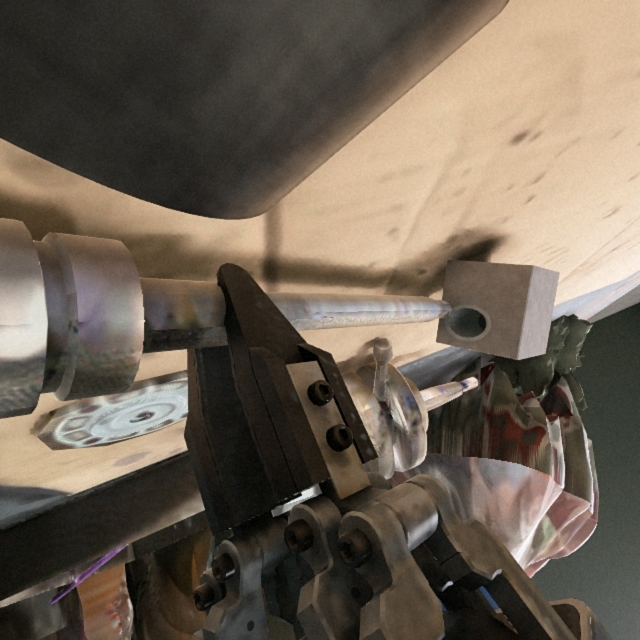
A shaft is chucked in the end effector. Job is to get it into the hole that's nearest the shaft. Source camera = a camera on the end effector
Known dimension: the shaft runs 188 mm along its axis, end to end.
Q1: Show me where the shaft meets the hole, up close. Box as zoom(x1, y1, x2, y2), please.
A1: zoom(380, 230, 550, 400)
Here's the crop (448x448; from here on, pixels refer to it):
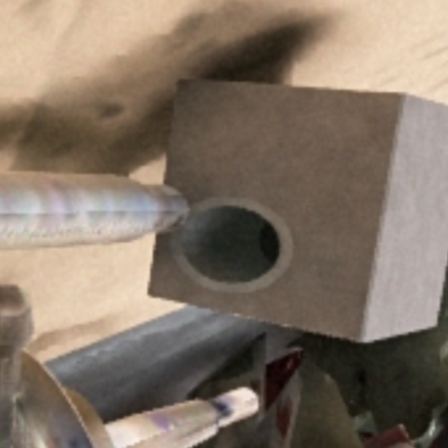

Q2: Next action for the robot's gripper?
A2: Move the shaft 7 mm down in the image and 12 mm towards the camera. Then push it straight in.
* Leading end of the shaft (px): [156, 208]
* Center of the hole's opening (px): [229, 244]
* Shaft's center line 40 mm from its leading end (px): [39, 211]
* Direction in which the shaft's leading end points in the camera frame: [0.68, -0.03, 0.74]
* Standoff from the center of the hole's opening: 4 mm
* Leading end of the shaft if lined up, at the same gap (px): [220, 244]
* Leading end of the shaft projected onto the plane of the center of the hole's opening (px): [166, 208]
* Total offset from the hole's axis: 14 mm
